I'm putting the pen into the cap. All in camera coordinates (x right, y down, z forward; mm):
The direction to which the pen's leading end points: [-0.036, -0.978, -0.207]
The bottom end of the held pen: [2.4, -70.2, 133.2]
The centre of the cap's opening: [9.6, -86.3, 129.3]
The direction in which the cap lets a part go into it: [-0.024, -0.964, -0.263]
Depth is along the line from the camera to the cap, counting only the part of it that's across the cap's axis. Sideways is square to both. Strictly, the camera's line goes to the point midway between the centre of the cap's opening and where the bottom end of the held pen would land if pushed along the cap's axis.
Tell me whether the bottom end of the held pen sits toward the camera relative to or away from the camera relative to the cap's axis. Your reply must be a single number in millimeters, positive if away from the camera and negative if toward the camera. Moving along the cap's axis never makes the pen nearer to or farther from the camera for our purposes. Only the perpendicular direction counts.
-0.8
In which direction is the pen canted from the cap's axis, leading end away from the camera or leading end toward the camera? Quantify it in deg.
Away, 3 degrees
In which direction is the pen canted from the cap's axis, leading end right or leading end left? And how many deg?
Left, 1 degree
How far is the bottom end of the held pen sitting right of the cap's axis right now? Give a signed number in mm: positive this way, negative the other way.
-7.6
